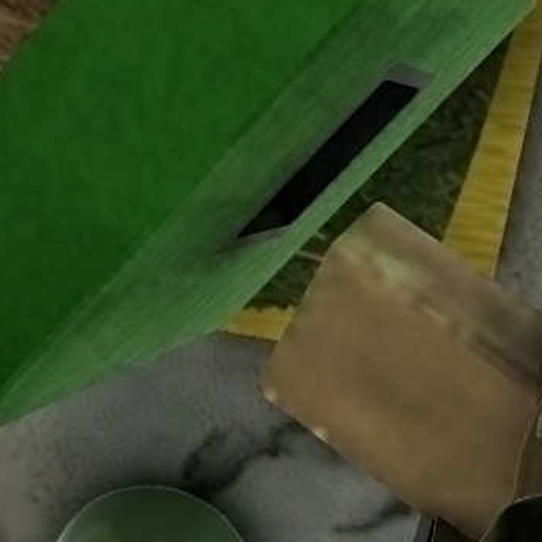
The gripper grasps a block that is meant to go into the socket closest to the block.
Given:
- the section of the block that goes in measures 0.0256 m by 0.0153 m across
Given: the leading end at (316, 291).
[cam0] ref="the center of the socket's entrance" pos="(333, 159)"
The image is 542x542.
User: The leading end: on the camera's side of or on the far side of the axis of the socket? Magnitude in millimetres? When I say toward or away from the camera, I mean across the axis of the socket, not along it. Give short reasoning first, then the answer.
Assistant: Leading end at (316, 291), socket at (333, 159)
Gap along the axis ≈ 12.6 mm
Pushed straight in, it lands at (253, 220)
Its miss has a component of 7.8 px towards the camera
Scale that way ≈ 1.69 px/mm
Offset = 7.8 / 1.69 = 4.6 mm
Answer: 4.6 mm to the camera's side
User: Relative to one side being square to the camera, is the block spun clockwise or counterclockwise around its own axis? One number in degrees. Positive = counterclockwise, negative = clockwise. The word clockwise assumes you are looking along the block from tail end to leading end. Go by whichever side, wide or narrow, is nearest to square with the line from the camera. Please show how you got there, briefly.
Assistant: Across its leading end, its midline runs from (278, 359) to (356, 217)
Square to the camera, that would run from (259, 375) to (370, 211)
So it's rolled about 35° counterclockwise
Answer: 35
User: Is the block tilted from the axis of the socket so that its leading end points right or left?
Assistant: Left
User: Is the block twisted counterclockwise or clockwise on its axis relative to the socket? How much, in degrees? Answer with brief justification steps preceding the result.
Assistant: Across its leading end, its midline runs from (278, 359) to (356, 217)
Matched to the socket, that would run from (268, 369) to (365, 211)
So it's rolled about 15° counterclockwise
Answer: 15 degrees counterclockwise
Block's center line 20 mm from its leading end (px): (446, 382)
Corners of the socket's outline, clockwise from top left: (386, 78), (421, 89), (290, 225), (233, 238)
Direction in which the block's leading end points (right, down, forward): [-0.83, -0.53, 0.19]
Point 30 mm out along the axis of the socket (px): (483, 320)
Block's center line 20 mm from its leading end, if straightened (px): (422, 412)
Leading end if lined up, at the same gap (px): (393, 224)
